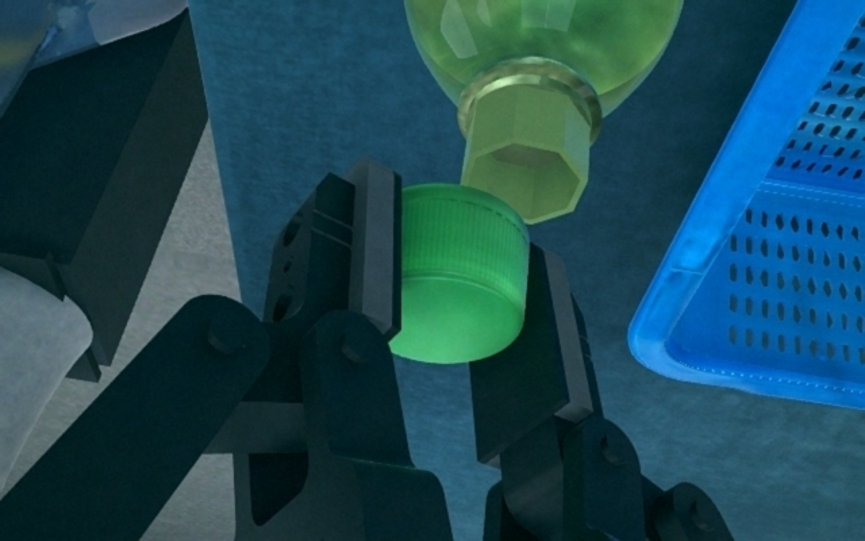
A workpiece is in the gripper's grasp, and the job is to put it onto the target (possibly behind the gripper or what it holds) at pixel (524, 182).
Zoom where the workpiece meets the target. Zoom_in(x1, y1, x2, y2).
zoom_in(200, 0, 630, 430)
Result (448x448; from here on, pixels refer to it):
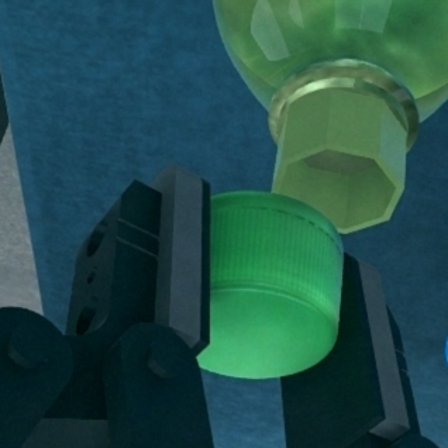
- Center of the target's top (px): (338,190)
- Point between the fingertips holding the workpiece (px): (246,273)
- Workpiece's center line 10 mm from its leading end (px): (251,295)
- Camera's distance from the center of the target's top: 17.6 cm
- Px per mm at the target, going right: 5.3
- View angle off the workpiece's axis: 52 deg
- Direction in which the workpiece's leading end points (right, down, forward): [0.07, -0.81, 0.58]
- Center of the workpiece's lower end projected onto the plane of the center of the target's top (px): (267,170)
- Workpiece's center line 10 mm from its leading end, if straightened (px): (247,294)
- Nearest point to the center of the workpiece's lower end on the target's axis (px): (330,269)
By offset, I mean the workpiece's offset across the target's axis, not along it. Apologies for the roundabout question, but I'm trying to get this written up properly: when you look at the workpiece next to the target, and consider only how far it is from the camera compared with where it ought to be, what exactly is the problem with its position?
It's too close to the camera
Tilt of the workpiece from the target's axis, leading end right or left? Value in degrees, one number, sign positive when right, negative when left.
-3
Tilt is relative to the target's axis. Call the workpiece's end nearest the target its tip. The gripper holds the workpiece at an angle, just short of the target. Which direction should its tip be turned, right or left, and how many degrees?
Right, 3 degrees
